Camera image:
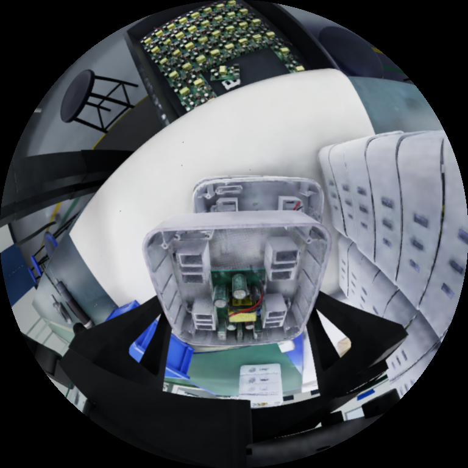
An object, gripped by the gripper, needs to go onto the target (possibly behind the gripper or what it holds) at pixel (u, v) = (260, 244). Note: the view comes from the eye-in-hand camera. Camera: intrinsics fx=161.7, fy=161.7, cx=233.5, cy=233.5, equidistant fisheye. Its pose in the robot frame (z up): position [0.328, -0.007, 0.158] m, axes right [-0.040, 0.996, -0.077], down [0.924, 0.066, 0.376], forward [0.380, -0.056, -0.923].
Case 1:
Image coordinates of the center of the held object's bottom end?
(238,280)

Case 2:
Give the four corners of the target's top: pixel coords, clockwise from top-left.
(189,182), (325,179), (309,289), (206,292)

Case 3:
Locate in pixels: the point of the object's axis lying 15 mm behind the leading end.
(238,295)

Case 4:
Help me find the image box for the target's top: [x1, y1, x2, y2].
[189, 179, 325, 292]

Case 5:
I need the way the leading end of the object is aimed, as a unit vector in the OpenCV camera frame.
[-0.01, -0.37, 0.93]

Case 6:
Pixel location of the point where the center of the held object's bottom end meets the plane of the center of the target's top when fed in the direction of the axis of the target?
(239,263)

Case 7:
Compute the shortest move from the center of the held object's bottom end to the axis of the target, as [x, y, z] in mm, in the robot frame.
[-17.7, 14.3, 0.0]

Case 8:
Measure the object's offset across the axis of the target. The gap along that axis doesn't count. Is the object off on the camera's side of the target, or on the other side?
the other side

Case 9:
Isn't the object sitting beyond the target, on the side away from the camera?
Yes

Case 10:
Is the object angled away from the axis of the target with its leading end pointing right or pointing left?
left

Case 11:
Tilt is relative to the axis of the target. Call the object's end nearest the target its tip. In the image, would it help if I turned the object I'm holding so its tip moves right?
Yes

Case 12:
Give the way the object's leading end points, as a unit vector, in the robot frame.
[0.01, -0.08, -1.00]

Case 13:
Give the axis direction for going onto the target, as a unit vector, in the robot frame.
[0.00, 0.00, -1.00]

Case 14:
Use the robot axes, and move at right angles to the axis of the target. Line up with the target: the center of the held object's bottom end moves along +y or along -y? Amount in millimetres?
14 mm +y

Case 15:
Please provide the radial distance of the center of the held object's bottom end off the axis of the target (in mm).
23

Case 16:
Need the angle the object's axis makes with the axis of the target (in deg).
4.9
